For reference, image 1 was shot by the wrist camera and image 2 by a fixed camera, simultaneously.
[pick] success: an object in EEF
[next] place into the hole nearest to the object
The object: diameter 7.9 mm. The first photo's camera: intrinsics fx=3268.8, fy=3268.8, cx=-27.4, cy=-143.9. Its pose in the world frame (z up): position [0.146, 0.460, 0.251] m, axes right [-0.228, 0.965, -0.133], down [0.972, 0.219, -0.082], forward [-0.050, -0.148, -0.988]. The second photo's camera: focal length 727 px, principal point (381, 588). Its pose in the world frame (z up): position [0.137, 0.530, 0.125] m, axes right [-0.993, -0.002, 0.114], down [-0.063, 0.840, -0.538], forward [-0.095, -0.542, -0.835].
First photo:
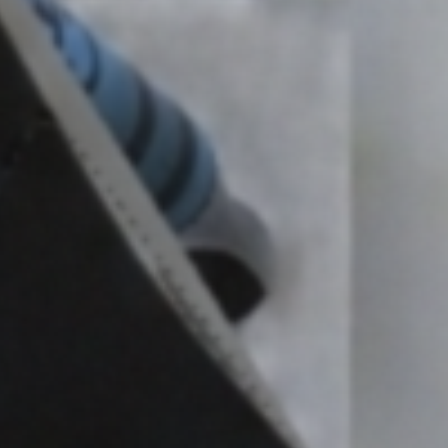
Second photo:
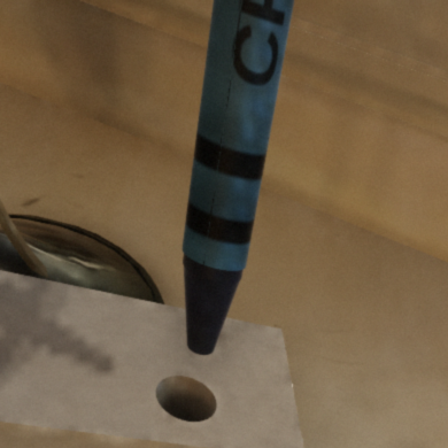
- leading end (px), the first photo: (210, 220)
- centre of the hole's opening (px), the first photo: (204, 259)
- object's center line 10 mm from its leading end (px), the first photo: (158, 179)
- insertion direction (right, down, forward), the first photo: [0.06, 0.37, 0.93]
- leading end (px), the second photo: (200, 350)
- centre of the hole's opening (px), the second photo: (186, 398)
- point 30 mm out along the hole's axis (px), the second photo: (240, 215)
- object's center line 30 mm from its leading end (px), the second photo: (239, 96)
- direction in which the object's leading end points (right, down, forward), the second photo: [-0.30, 0.73, 0.61]
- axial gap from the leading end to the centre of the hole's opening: 9.6 mm
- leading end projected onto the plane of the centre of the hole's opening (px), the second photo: (185, 399)
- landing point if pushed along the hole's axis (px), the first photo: (209, 262)
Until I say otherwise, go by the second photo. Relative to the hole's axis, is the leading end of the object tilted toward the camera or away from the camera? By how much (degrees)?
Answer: toward, 16 degrees
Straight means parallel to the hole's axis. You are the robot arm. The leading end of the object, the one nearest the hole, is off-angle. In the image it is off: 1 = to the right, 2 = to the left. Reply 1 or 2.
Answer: 1
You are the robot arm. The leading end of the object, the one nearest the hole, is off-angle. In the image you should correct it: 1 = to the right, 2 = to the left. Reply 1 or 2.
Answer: 2
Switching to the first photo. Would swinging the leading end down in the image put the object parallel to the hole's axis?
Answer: yes
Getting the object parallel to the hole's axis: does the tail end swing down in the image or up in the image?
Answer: up
